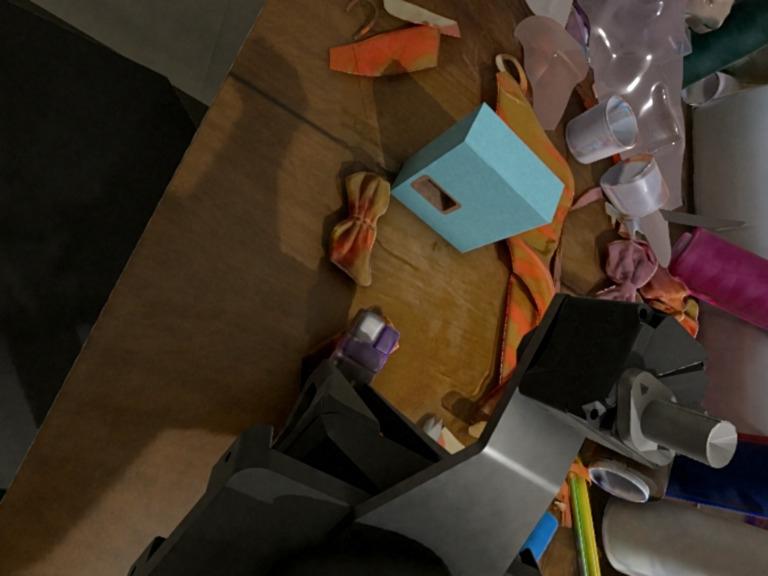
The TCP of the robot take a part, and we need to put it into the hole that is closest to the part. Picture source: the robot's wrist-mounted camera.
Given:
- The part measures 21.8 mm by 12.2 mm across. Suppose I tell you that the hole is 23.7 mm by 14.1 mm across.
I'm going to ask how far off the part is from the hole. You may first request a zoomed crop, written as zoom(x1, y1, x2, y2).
zoom(240, 110, 540, 410)
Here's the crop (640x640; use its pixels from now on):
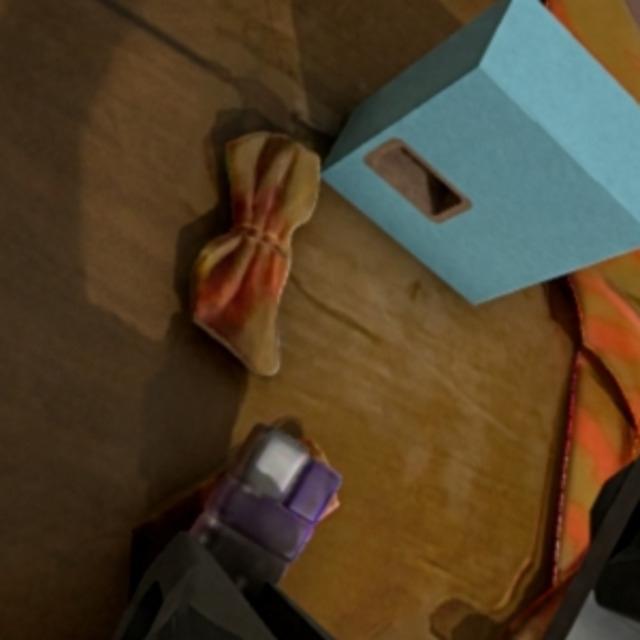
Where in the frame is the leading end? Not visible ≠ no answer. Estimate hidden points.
(301, 445)
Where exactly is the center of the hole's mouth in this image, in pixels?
(417, 182)
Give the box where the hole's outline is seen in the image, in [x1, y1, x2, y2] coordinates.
[369, 143, 465, 217]
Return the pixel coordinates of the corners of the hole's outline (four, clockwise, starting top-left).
(369, 163), (400, 143), (465, 201), (432, 217)
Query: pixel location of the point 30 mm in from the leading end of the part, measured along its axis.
(230, 561)
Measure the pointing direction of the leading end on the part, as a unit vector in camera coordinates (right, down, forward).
[0.52, -0.84, 0.12]
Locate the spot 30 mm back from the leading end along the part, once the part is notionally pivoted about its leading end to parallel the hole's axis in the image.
(241, 565)
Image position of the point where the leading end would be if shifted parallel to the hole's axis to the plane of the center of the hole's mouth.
(437, 175)
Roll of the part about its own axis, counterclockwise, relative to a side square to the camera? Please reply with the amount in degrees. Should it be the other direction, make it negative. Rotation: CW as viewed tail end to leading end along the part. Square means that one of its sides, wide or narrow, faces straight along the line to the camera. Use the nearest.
-20
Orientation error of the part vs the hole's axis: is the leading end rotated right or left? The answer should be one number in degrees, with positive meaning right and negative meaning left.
5
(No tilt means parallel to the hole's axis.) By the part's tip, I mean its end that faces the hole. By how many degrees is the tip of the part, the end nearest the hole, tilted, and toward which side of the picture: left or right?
5° to the right
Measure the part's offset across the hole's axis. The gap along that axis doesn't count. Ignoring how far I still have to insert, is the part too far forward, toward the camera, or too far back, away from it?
It's too far forward.
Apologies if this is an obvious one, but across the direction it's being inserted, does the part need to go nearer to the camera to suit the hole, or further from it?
further
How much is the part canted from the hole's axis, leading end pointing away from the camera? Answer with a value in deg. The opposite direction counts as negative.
-16
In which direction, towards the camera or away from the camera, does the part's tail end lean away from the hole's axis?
Away
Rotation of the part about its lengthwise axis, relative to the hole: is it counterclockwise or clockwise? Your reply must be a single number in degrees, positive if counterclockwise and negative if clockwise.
2
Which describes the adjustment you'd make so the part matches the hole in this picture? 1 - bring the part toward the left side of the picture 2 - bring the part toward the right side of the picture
1
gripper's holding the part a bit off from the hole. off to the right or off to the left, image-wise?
to the right
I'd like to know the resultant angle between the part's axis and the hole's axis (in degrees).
17°
